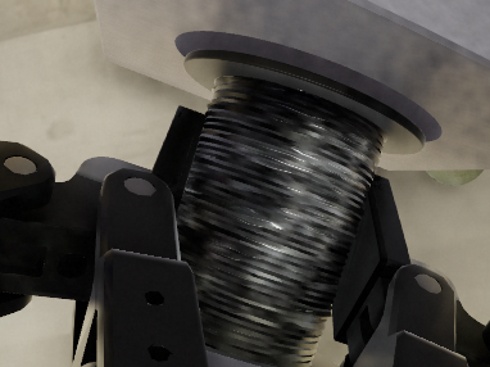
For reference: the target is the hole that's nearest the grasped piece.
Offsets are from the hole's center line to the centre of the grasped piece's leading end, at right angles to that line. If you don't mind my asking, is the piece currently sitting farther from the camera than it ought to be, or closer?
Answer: farther

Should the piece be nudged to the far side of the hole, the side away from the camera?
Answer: No

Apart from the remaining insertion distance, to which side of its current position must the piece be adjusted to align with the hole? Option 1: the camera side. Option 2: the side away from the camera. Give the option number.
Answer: 1
